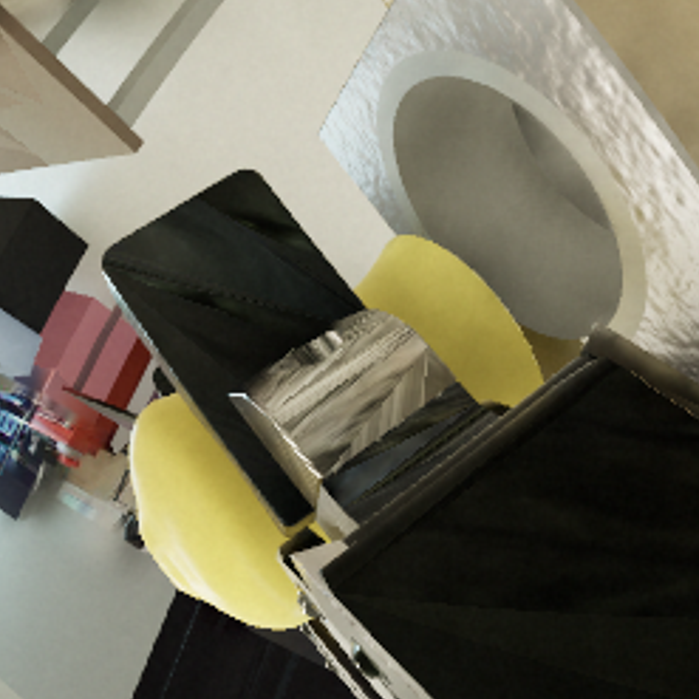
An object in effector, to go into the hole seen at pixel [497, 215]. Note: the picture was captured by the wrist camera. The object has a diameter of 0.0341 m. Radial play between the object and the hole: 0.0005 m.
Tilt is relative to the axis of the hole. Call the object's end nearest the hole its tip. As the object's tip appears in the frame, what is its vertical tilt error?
Tip tilted down
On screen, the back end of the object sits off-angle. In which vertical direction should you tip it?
Down
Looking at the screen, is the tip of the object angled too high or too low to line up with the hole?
Too low
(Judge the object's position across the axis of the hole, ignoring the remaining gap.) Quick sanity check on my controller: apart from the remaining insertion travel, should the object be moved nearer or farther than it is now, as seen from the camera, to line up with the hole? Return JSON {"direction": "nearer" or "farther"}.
{"direction": "nearer"}
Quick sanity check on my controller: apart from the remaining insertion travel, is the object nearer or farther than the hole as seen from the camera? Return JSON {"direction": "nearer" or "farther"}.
{"direction": "farther"}
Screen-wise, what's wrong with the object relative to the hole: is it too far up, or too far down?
It's too far down on the screen.
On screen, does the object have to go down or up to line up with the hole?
Up
